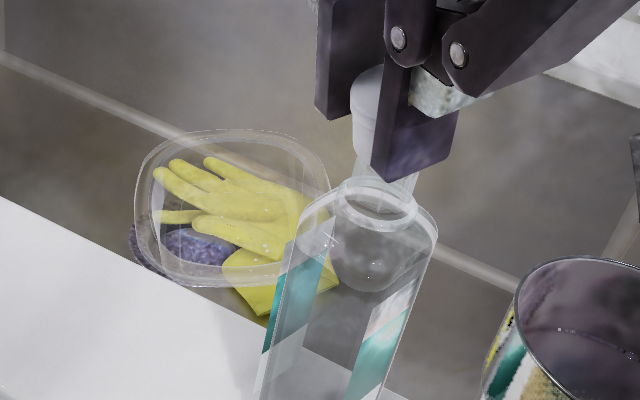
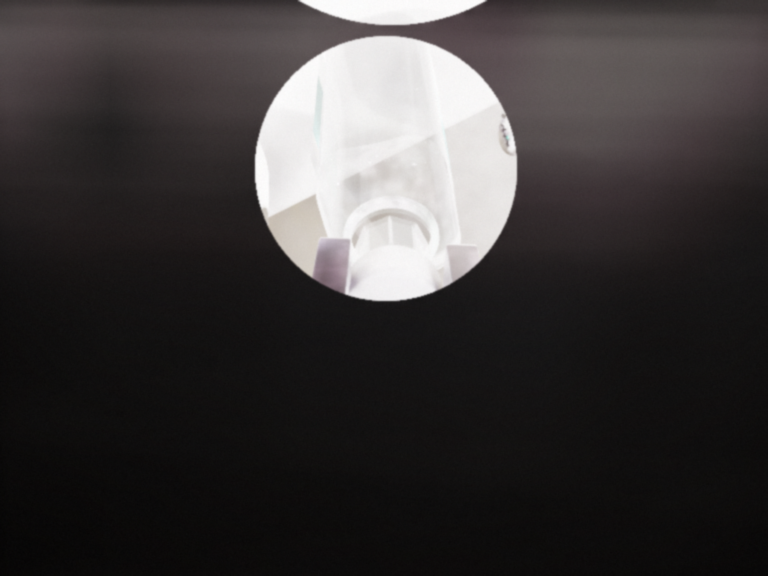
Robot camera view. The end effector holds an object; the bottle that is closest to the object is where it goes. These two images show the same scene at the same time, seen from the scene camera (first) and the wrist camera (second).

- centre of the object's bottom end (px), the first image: [394, 141]
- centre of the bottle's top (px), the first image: [388, 164]
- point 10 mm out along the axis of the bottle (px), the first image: [396, 134]
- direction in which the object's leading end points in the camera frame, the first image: [0.07, 0.66, 0.75]
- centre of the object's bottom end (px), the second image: [393, 292]
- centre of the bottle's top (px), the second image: [392, 272]
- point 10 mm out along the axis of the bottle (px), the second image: [394, 298]
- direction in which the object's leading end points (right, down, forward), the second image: [0.00, -0.35, 0.94]
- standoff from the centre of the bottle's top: 8.0 mm
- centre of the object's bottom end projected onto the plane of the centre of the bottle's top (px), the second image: [391, 270]
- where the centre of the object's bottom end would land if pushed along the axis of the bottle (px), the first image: [387, 165]
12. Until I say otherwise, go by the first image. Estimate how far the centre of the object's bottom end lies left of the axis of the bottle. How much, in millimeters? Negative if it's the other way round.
0.1
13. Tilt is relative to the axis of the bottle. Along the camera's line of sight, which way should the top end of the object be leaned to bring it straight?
Away from the camera
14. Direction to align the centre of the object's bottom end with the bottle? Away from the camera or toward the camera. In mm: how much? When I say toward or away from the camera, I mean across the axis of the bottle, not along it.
0.4 mm away
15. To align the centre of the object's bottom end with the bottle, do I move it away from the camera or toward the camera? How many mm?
0.4 mm away
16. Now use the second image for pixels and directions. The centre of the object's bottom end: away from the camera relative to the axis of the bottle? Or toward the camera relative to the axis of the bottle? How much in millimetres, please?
0.4 mm toward
